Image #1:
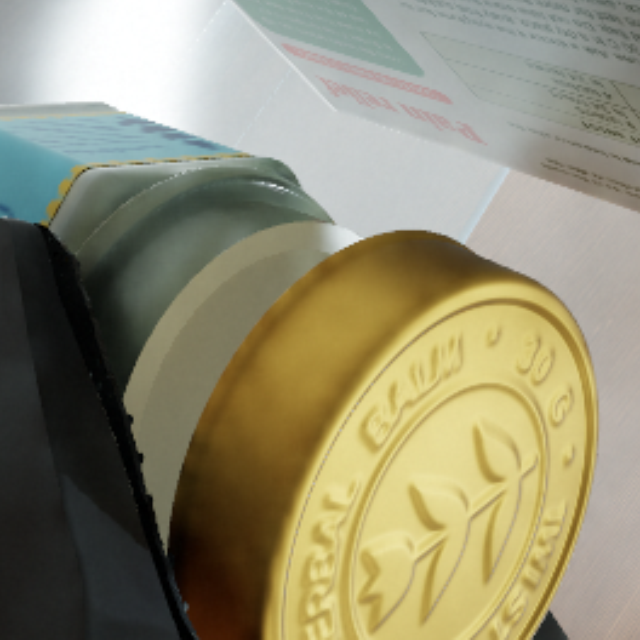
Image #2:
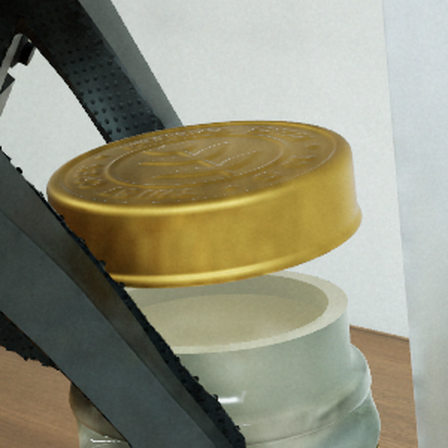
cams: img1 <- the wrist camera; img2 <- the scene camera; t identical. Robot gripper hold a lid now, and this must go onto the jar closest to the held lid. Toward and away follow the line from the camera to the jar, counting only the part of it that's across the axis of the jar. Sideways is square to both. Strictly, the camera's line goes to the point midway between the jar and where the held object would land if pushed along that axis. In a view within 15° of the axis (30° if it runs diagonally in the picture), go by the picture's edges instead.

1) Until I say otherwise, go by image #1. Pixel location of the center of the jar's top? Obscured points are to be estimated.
(277, 419)
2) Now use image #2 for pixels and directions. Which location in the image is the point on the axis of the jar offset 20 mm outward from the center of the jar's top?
(201, 159)
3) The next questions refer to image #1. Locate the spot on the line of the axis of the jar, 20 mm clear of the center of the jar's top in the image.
(448, 516)
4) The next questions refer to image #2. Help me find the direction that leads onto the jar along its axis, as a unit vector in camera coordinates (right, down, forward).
[0.09, 0.95, 0.30]
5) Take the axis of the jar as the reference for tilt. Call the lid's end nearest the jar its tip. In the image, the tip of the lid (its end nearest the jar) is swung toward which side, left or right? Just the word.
right
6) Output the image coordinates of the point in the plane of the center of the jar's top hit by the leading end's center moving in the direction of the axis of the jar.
(212, 307)
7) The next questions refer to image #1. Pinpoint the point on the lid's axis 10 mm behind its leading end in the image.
(449, 522)
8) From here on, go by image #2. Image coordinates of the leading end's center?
(206, 235)
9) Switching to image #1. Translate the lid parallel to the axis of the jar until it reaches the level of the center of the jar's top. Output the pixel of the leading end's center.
(277, 420)
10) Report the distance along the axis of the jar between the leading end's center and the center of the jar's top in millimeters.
10 mm
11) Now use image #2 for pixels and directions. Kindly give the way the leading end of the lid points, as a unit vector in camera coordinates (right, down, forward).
[0.13, 0.93, 0.33]
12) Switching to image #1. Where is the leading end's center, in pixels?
(356, 464)
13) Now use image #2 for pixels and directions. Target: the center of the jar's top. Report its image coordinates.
(212, 307)
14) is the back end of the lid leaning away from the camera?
no
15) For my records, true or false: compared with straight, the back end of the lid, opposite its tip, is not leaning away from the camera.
True
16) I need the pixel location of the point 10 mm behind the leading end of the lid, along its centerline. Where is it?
(197, 161)
